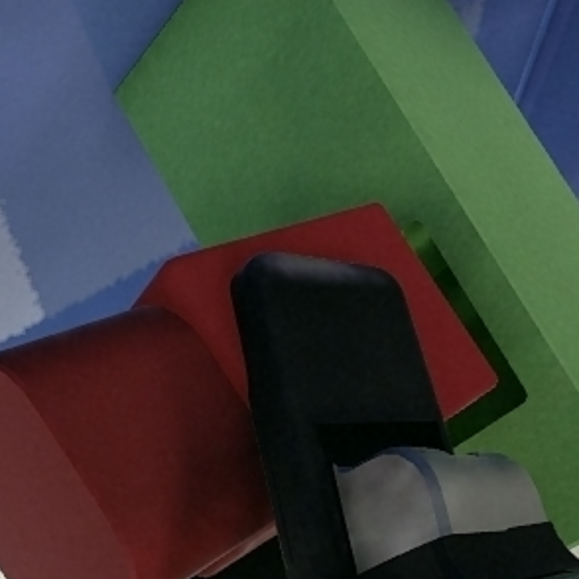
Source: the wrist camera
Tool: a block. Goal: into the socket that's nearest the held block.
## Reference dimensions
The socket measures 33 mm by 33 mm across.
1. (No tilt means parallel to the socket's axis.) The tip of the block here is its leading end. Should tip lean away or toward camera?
away

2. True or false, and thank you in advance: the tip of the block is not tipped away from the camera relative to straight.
True

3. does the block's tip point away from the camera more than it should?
no

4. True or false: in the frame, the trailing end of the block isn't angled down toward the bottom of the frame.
False

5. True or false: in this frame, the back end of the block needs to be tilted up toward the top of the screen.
True

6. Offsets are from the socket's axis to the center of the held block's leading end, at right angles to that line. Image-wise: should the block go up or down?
Down

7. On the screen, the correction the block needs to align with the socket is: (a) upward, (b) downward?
(b) downward

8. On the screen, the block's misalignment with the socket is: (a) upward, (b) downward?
(a) upward
